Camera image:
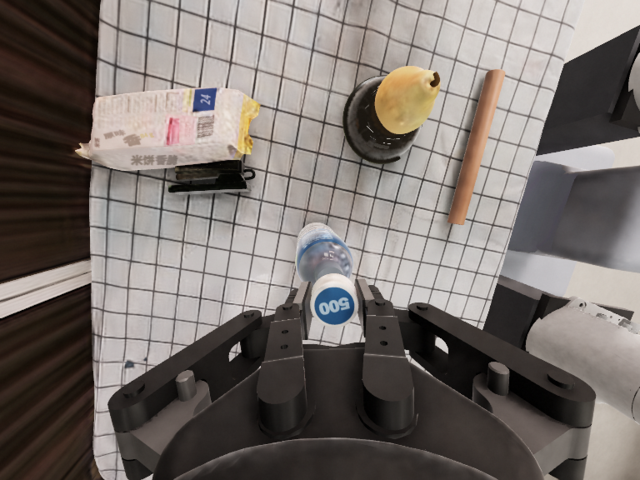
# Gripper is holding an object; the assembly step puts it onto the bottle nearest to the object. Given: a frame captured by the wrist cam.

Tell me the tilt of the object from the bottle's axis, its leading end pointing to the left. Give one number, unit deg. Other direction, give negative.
-6
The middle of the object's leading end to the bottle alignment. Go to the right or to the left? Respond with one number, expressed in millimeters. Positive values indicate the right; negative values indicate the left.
1.3
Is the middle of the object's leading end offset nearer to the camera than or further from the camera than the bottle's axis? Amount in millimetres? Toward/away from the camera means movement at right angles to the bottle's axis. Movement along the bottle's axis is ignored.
5.5 mm nearer
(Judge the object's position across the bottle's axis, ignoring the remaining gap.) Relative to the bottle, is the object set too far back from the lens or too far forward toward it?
Too far forward toward the lens, 5.5 mm.
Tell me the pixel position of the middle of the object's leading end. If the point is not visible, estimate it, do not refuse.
(333, 295)
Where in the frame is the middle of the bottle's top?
(330, 280)
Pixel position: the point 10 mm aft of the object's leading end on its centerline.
(334, 301)
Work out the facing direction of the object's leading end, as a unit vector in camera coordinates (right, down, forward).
[0.05, -0.16, 0.99]
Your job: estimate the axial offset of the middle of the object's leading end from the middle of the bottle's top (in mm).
39.8
